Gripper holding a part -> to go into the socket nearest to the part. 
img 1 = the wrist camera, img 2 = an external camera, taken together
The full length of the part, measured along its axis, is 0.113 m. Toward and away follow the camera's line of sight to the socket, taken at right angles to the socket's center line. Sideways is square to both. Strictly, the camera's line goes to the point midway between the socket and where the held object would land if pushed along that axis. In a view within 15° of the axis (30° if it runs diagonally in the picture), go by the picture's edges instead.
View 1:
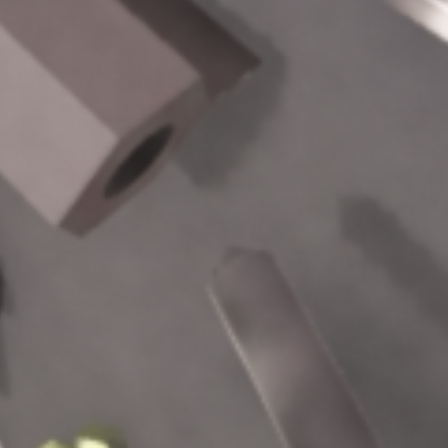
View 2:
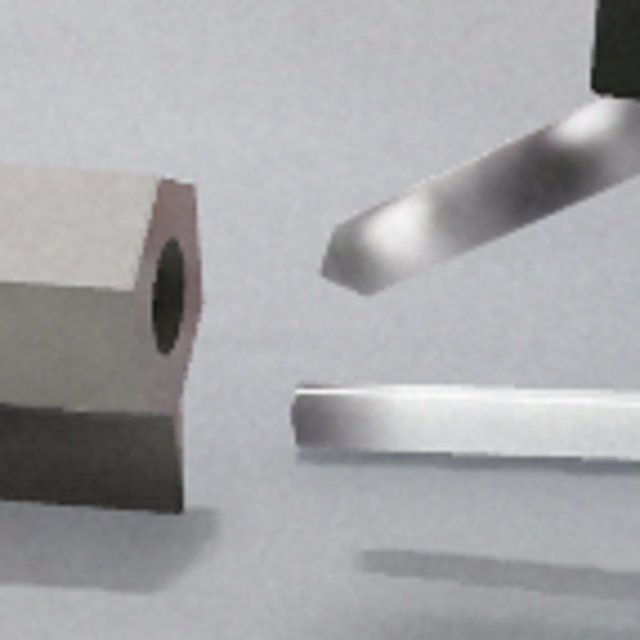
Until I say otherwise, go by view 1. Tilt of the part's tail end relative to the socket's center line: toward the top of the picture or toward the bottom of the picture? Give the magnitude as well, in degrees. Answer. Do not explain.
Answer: Down, 17 degrees
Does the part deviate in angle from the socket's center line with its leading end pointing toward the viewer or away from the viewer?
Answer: Away
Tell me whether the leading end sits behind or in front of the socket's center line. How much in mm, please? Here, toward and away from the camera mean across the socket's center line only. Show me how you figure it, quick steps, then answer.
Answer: View 1: leading end at x=228, y=247, socket at x=138, y=162
View 2: leading end at x=321, y=274, socket at x=169, y=296
Let g be the gap along the axis, d the offset away from view 1's camera, and s the offset downward in view 1
s ≈ 0.1 mm
In view 1 it looks 13.2 mm out along the axis: 0.97 g + 0.23 d = 13.2
In view 2 it looks -3.1 mm across the axis (down is positive): 0.86 d - 0.5 s = -3.1
Solving: g = 14.4 mm, d = -3.5 mm
Answer: In front, 3.5 mm
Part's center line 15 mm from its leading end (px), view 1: x=290, y=366
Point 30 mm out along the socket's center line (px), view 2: x=475, y=317
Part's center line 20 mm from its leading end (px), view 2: x=507, y=189
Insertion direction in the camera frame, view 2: [-0.96, -0.06, 0.28]
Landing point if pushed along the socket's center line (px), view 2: x=175, y=264
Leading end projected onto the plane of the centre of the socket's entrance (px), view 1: x=132, y=158
